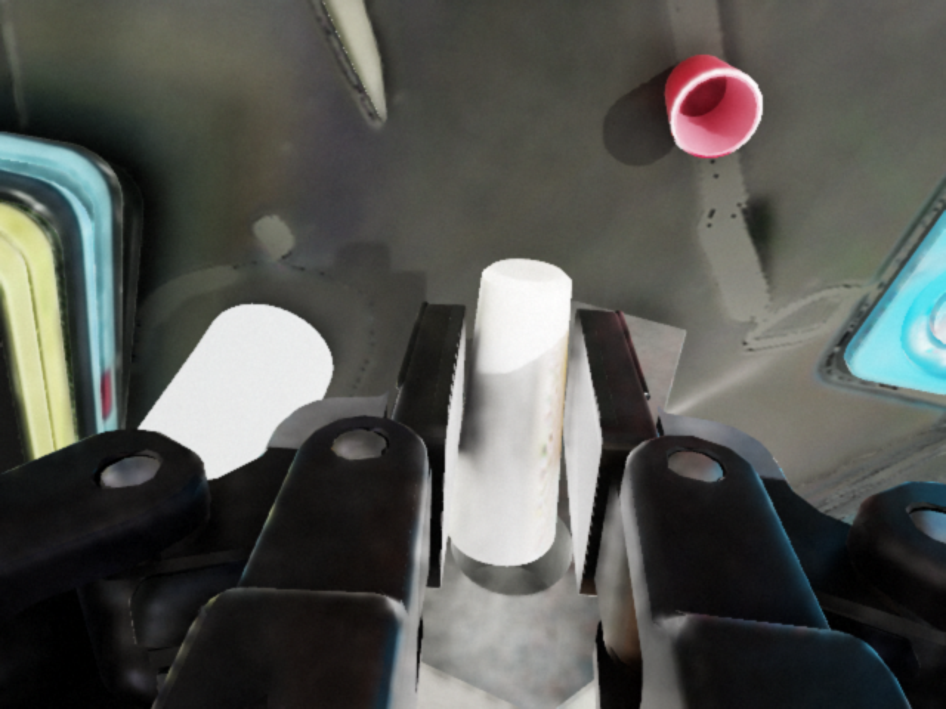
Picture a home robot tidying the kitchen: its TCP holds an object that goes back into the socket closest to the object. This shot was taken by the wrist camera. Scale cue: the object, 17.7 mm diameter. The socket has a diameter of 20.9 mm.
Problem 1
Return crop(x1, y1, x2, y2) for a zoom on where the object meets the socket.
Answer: crop(330, 129, 910, 709)
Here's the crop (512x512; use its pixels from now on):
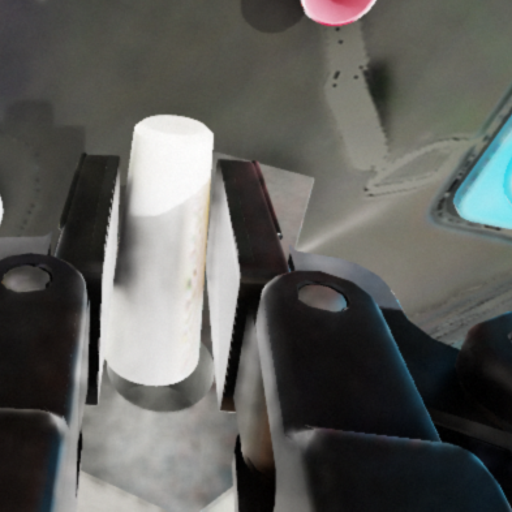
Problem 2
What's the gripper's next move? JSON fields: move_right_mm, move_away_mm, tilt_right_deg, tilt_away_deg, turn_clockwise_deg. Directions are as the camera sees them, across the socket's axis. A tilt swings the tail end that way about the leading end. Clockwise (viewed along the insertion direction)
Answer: {"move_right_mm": 2.1, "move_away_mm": 2.3, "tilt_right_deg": 0, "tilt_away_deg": -12, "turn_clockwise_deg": 0}
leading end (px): [150, 353]
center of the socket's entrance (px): [160, 365]
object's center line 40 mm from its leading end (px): [171, 152]
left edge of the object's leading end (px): [103, 347]
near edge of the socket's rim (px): [156, 411]
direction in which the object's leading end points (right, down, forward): [-0.07, 0.90, 0.42]
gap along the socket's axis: 6 mm
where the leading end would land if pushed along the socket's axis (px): [148, 373]
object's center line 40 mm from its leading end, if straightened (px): [167, 176]
